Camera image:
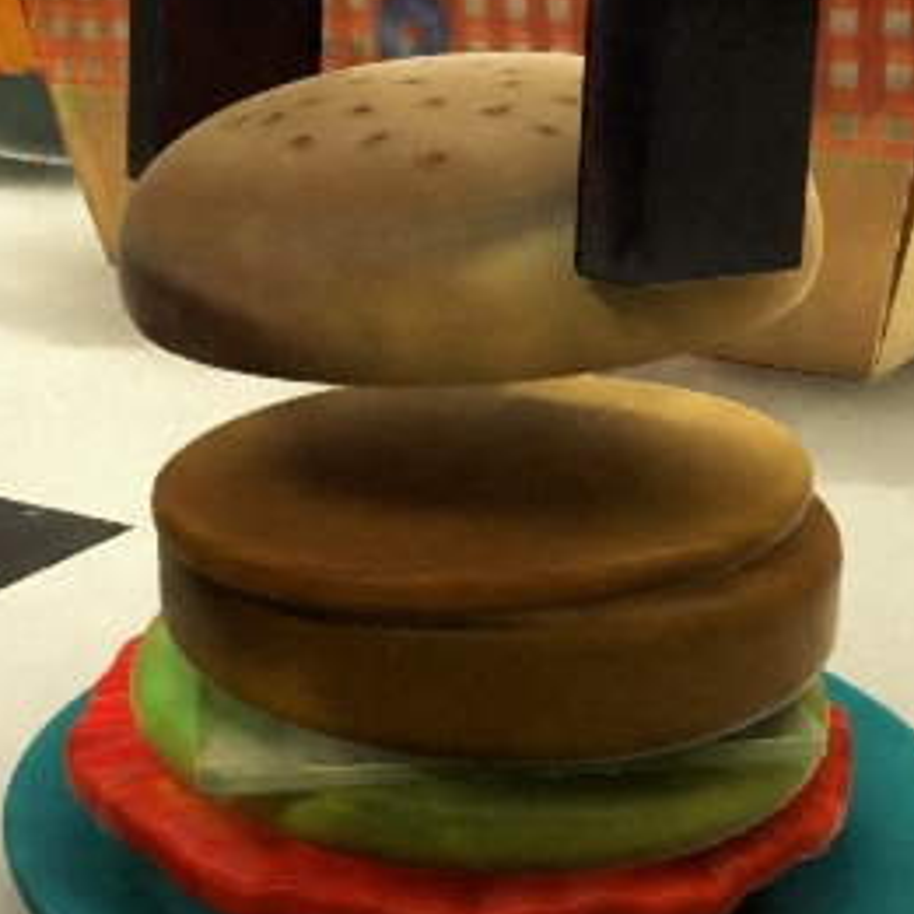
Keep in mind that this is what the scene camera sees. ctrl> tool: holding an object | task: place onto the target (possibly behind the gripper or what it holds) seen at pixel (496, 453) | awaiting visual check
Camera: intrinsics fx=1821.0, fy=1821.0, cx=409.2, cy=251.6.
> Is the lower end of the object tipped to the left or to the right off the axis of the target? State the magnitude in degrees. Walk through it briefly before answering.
Lower end at [469, 283]
20 mm back along its center line: [458, 84]
If it were straight, that would be at [472, 82]
The difference has a component of 14.1 px to the left
At about 10.3 px/mm, that's 14.1 / 10.3 = 1.4 mm
Its upper end leans asin(1.4 / 20) = 4° that way, so its lower end points to the right
Answer: Right, 4°
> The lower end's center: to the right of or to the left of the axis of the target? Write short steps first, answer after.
Lower end at [469, 283], target at [496, 453]
Gap along the axis ≈ 16.5 mm
Pushed straight on, it lands at [467, 442]
Its miss has a component of 29.3 px to the left
Scale that way ≈ 9.98 px/mm
Offset = 29.3 / 9.98 = 2.9 mm
Answer: Left
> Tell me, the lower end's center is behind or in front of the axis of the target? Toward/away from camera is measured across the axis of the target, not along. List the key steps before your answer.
Lower end at [469, 283], target at [496, 453]
Gap along the axis ≈ 16.5 mm
Pushed straight on, it lands at [467, 442]
Its miss has a component of 10.6 px away from the viewer
Scale that way ≈ 2.93 px/mm
Offset = 10.6 / 2.93 = 3.6 mm
Answer: Behind
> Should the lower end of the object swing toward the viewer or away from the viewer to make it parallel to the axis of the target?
Toward
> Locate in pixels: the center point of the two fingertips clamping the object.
[421, 275]
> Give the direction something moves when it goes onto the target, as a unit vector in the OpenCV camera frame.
[-0.01, 0.98, 0.19]
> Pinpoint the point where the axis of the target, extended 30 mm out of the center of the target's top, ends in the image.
[501, 153]
